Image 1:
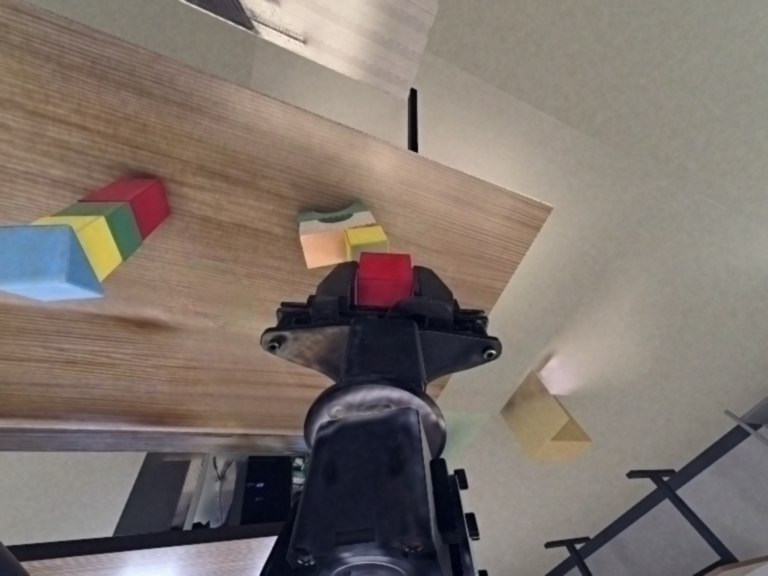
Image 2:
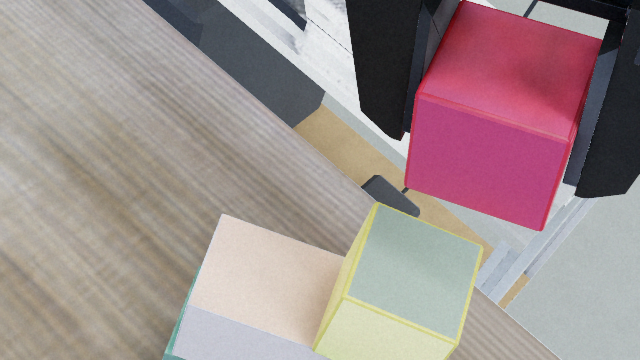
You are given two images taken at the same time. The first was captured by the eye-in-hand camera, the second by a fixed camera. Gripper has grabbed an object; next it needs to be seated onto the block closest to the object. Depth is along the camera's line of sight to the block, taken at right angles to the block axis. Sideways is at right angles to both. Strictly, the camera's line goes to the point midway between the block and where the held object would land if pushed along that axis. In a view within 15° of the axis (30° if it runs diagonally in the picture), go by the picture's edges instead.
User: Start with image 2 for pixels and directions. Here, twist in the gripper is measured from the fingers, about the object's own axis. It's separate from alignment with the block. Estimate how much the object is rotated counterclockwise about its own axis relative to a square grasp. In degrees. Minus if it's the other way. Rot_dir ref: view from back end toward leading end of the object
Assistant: 0
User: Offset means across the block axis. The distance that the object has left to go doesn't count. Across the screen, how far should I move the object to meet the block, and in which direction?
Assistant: 1 mm to the left
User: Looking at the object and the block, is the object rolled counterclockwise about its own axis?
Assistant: No
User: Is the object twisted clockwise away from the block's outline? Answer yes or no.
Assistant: Yes
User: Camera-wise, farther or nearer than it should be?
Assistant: Farther
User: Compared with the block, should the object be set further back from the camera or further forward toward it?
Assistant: Further forward
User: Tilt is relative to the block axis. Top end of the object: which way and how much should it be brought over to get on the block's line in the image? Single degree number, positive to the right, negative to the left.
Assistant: 12°
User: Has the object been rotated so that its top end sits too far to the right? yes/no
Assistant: no
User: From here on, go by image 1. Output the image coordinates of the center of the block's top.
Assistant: [370, 260]
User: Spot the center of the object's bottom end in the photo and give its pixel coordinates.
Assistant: [384, 272]
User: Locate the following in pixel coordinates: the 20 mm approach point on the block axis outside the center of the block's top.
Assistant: [375, 274]
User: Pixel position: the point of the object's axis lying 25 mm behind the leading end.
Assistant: [384, 295]
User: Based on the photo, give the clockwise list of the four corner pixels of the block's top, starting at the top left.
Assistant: [348, 244], [389, 239], [390, 275], [352, 280]
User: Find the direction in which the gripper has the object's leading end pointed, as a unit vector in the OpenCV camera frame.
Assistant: [0.01, -0.57, 0.82]
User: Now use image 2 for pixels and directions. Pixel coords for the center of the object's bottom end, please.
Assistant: [490, 161]
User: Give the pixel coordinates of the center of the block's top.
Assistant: [416, 269]
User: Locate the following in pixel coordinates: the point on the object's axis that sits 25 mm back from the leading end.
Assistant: [509, 83]
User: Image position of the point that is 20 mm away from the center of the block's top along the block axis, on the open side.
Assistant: [444, 225]
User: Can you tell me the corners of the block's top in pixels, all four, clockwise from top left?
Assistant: [375, 198], [486, 244], [459, 346], [340, 296]
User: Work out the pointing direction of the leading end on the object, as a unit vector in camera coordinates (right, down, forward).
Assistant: [-0.02, 0.60, 0.80]
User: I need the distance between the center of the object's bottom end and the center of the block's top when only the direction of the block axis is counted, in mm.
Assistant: 35 mm
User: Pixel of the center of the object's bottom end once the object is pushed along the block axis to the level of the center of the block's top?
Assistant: [436, 244]
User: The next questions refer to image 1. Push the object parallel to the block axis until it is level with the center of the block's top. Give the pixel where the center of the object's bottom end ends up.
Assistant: [373, 249]
